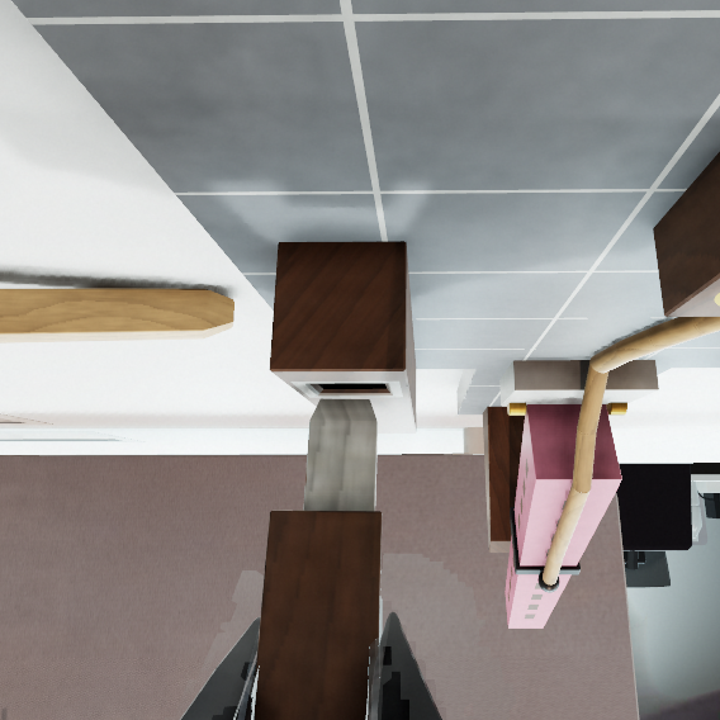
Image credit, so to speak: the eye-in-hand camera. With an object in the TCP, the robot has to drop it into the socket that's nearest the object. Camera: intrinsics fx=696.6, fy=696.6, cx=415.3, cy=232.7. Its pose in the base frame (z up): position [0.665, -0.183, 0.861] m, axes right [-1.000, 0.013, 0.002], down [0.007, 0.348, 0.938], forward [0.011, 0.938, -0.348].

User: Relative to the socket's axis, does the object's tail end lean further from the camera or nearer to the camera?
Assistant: nearer
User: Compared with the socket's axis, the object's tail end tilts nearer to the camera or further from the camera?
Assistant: nearer
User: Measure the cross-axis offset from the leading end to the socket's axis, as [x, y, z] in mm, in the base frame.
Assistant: [-0.9, -2.0, 0.0]
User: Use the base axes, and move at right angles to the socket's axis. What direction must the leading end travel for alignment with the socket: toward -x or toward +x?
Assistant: -x
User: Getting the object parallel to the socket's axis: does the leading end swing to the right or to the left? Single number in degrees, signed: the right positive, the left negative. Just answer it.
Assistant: -1
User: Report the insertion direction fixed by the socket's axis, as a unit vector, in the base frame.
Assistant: [0.00, 0.00, -1.00]
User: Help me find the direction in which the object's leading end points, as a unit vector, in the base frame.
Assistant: [-0.01, 0.09, -1.00]
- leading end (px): [346, 405]
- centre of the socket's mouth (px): [351, 389]
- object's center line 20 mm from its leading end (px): [339, 545]
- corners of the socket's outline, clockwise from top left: [307, 383], [385, 383], [389, 395], [320, 395]
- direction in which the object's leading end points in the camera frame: [0.01, -0.90, 0.43]
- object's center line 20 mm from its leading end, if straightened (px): [342, 545]
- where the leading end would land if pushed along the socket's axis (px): [346, 391]
